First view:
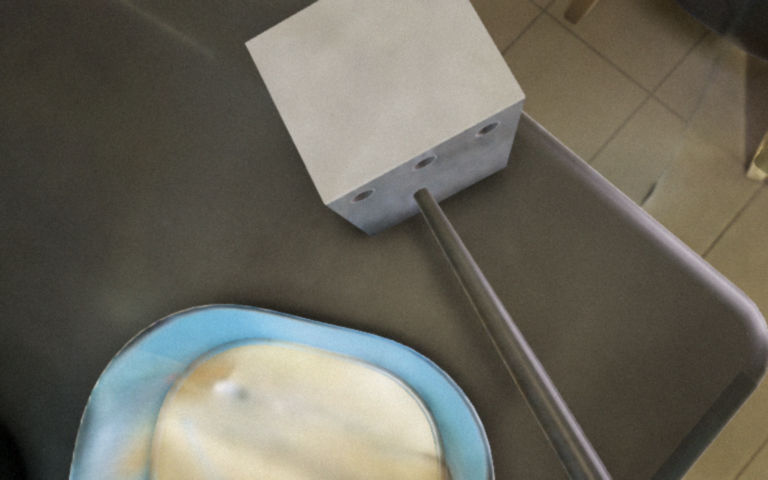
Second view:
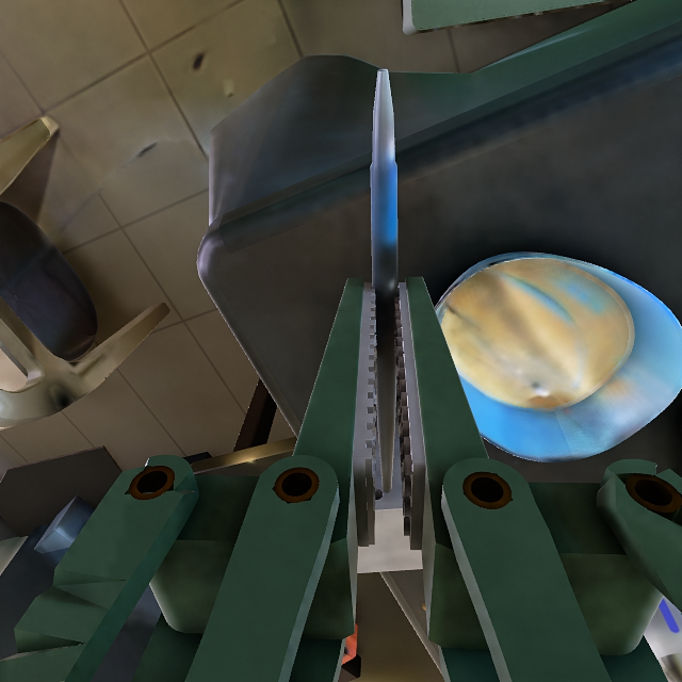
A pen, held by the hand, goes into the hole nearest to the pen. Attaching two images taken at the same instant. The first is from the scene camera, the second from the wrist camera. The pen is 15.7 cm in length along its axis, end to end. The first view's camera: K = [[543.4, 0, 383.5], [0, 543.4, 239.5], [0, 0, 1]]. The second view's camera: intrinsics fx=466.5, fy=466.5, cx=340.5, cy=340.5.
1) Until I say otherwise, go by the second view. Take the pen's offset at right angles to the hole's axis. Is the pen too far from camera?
No

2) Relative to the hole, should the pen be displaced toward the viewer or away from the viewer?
Away from the viewer

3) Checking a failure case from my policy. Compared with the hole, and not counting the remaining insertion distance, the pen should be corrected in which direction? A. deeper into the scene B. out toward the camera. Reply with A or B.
A

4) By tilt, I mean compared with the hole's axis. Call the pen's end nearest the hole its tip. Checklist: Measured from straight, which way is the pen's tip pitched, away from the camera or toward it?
The tip is pitched 10° away from the camera.

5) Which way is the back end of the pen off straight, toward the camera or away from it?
Toward the camera, by 10°.

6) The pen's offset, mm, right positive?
4.5 mm
